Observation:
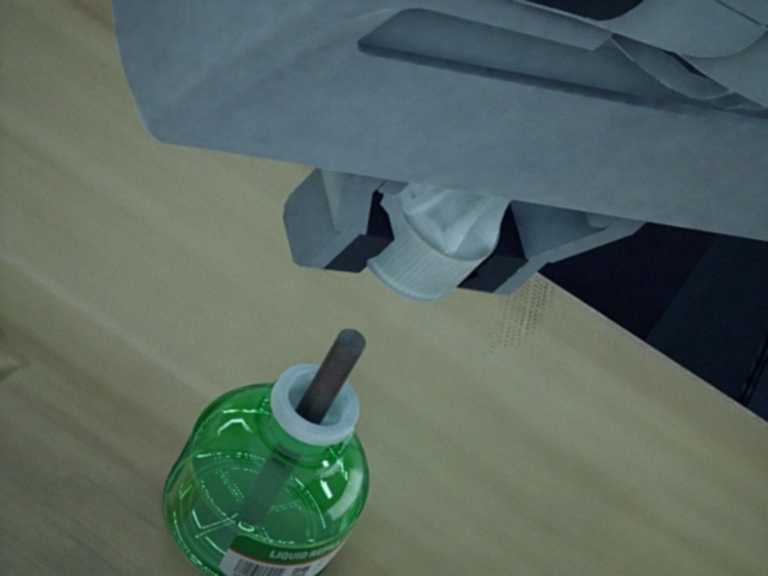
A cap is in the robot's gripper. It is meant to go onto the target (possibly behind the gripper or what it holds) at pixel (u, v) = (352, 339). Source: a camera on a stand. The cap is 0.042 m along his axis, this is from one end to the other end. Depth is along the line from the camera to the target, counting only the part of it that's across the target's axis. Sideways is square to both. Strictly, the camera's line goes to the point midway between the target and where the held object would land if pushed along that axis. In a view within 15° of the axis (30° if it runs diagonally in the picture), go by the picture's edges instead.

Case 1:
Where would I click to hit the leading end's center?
(404, 246)

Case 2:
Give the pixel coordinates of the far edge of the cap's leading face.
(426, 207)

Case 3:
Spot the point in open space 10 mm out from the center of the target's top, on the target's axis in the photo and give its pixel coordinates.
(367, 313)

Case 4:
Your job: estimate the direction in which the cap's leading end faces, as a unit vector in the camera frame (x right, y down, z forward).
[-0.54, 0.50, 0.68]

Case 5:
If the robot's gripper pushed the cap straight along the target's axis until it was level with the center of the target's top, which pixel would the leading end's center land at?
(347, 346)

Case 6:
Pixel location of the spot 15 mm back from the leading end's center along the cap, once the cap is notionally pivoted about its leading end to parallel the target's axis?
(429, 204)

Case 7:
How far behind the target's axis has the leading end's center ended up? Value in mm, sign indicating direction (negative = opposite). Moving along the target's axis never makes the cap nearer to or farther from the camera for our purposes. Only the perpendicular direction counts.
-3

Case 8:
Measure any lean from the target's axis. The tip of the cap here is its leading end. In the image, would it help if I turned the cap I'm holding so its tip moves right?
Yes
